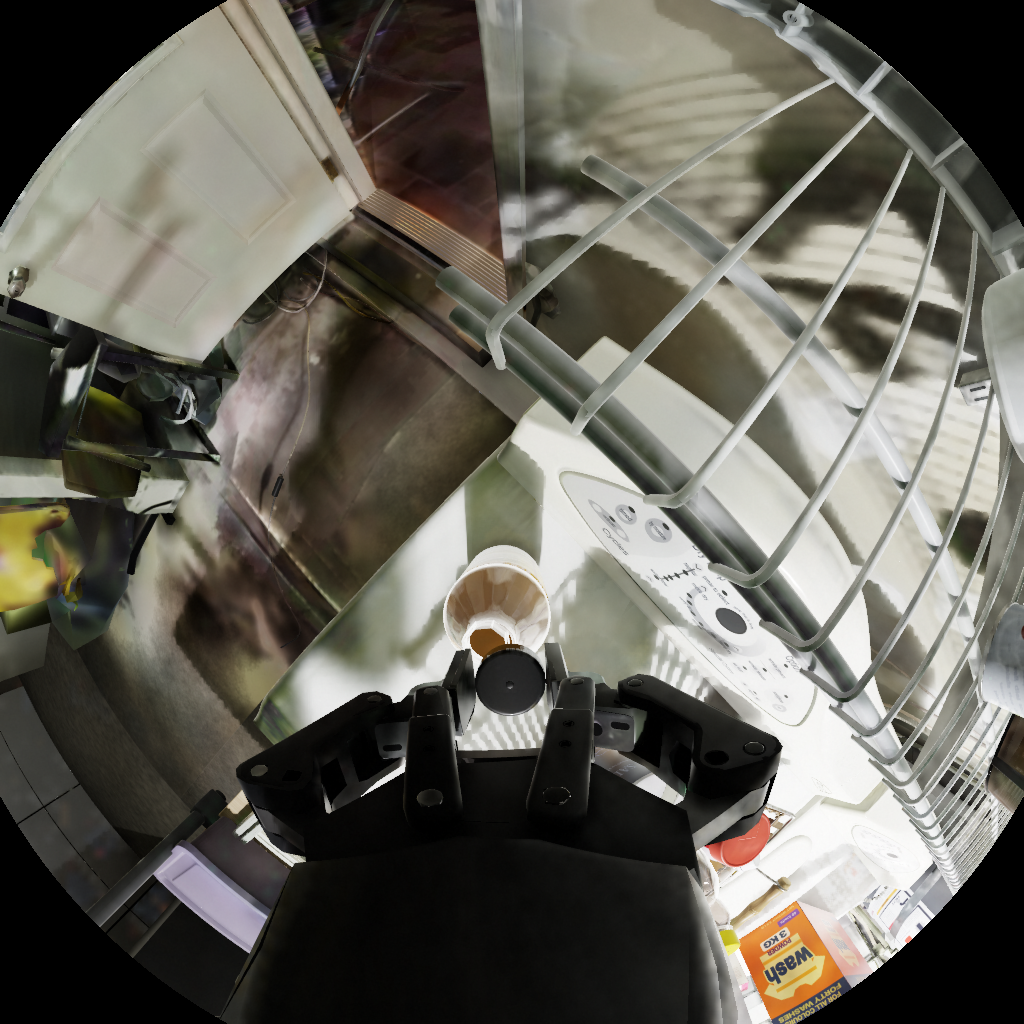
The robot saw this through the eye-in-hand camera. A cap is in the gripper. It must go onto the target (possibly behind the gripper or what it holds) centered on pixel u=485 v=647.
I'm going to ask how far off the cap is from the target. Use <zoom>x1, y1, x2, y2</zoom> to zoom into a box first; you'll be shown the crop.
<zoom>420, 570, 620, 770</zoom>
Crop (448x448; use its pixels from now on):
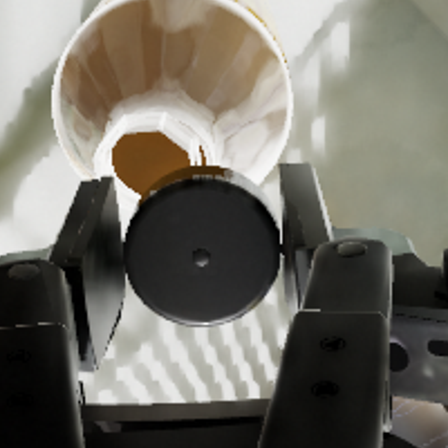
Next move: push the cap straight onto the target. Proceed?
No. Swing the cap's back end 2.6° right and 9.3° away from the camera, pivoting on its leading end. Move the cap 14 mm left. Then guide it straight on.
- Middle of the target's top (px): (146, 174)
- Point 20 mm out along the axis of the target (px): (136, 208)
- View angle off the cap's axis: 15.8°
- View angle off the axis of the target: 21.8°
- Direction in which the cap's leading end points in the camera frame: [0.05, 0.14, 0.99]
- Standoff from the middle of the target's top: 27 mm
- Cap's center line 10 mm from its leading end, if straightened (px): (201, 260)
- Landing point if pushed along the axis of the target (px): (208, 187)
